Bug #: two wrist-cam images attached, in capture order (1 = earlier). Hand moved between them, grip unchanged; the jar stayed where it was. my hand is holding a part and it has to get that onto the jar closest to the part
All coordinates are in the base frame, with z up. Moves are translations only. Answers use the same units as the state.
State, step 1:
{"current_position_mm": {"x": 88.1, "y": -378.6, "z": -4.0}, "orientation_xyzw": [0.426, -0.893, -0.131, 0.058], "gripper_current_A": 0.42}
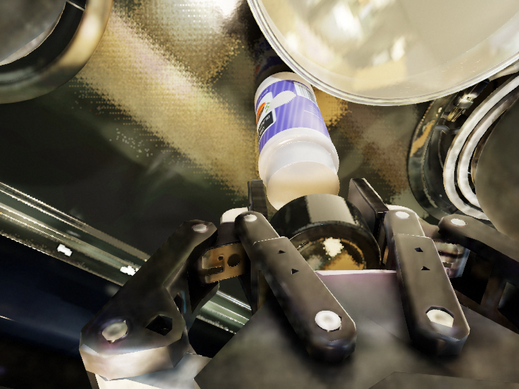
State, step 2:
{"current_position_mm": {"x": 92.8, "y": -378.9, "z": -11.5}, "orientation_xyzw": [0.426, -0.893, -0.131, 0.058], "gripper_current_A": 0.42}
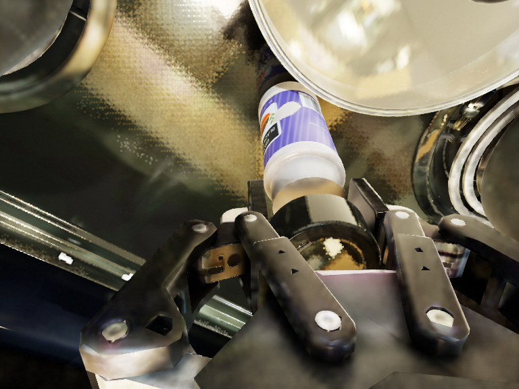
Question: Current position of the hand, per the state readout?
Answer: {"x": 92.8, "y": -378.9, "z": -11.5}

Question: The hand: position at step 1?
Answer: {"x": 88.1, "y": -378.6, "z": -4.0}

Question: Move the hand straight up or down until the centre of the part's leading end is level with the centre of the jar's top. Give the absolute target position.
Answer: {"x": 92.8, "y": -378.9, "z": -37.1}
